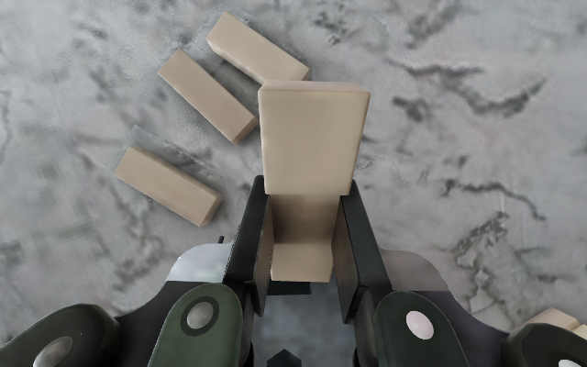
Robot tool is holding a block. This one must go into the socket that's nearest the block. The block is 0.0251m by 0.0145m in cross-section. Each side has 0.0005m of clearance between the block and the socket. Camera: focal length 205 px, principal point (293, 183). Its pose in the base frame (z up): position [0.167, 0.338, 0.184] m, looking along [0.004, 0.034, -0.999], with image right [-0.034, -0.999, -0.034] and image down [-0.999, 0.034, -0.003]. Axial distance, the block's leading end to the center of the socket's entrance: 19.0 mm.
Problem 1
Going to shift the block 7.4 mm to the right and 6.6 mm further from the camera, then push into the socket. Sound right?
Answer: Not yet. That move goes the wrong way. Swing the block's back end 4° to the left and 4° further from the camera, pivoting on its leading end. Move the block 7.4 mm to the left and 6.6 mm further from the camera. Then slide it straight in.
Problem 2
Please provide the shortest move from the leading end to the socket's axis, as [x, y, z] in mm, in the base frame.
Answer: [3.1, 7.9, -5.2]
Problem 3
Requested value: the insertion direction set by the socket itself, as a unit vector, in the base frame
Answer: [-0.86, 0.00, -0.52]
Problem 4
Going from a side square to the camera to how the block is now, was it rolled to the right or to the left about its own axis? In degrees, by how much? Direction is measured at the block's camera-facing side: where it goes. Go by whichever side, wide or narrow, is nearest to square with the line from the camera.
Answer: Right, 4°
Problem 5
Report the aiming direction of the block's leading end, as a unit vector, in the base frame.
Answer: [-0.82, 0.07, -0.57]
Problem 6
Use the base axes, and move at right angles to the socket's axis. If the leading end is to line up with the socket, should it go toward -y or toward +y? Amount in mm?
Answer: +y, 7.9 mm
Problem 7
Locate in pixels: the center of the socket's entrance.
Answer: (286, 280)
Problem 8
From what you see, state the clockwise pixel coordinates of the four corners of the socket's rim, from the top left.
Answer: (263, 268), (310, 267), (312, 294), (259, 295)
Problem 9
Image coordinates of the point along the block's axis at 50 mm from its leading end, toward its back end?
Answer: (306, 173)
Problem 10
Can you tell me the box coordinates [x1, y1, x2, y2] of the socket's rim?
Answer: [259, 267, 312, 295]
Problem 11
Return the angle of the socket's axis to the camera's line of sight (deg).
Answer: 34°
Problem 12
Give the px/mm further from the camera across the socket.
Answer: 1.7
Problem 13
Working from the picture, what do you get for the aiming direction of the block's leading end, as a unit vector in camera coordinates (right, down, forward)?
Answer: [-0.02, 0.82, 0.57]
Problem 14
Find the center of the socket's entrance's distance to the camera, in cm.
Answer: 12.0 cm
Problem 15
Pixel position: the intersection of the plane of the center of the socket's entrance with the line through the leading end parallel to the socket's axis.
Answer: (301, 291)
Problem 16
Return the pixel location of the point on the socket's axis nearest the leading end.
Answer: (283, 256)
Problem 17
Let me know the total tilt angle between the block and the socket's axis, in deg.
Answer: 5°
